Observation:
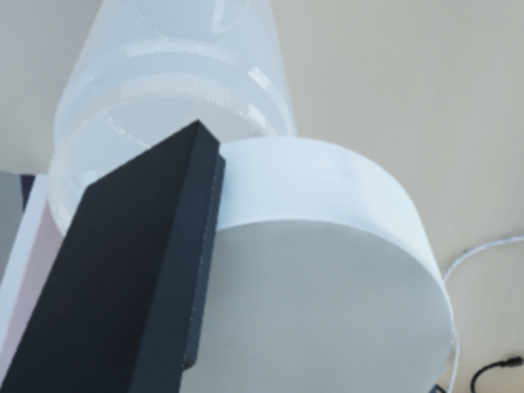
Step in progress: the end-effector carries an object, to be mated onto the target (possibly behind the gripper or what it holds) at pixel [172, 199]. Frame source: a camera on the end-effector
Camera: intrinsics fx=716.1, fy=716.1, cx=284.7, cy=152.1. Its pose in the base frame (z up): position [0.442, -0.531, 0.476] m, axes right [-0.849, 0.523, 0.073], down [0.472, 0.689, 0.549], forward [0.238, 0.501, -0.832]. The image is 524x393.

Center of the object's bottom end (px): (271, 266)
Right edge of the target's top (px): (295, 199)
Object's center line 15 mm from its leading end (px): (276, 315)
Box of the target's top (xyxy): [47, 92, 293, 288]
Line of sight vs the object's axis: 42.0°
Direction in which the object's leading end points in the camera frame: [-0.08, -0.54, 0.84]
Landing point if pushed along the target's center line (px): (264, 181)
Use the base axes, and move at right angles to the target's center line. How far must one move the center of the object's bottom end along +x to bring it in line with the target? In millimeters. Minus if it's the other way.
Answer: 23.1
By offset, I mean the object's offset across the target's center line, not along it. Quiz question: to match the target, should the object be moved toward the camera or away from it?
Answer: Away from it
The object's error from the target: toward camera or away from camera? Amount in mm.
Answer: Toward camera, 5.9 mm.
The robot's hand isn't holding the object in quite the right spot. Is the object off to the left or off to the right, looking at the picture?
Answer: It's off to the right.
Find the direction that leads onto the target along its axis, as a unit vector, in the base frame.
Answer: [0.00, 0.00, -1.00]
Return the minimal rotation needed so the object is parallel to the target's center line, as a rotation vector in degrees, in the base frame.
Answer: [0, 1, 0]
